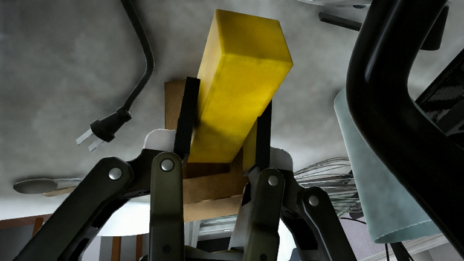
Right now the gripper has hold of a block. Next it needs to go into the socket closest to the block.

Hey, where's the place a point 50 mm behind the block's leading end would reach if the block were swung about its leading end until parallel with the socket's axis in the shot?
(192, 90)
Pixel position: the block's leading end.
(207, 143)
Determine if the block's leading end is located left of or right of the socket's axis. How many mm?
Right, 4.4 mm
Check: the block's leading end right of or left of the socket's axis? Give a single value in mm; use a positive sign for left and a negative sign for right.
-4.4
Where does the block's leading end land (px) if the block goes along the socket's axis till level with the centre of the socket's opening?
(209, 150)
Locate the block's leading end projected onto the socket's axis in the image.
(200, 147)
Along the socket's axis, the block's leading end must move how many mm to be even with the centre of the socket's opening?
9.4 mm
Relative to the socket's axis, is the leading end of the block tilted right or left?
Left
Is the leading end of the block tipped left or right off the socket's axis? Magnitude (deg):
Left, 20 degrees
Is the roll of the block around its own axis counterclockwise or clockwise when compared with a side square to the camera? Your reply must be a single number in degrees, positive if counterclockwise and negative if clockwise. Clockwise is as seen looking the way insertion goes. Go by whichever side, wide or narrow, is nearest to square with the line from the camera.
25
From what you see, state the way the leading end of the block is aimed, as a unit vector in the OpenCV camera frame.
[-0.29, 0.54, 0.79]
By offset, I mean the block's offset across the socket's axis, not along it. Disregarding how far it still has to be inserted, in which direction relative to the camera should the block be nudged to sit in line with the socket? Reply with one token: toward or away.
toward
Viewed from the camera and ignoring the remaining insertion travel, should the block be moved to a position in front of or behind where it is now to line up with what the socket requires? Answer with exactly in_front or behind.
in_front
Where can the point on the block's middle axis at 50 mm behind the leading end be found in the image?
(230, 90)
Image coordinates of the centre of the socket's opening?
(203, 154)
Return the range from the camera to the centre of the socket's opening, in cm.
17.8 cm
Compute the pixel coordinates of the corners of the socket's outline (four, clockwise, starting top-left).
(178, 138), (224, 131), (230, 172), (180, 180)
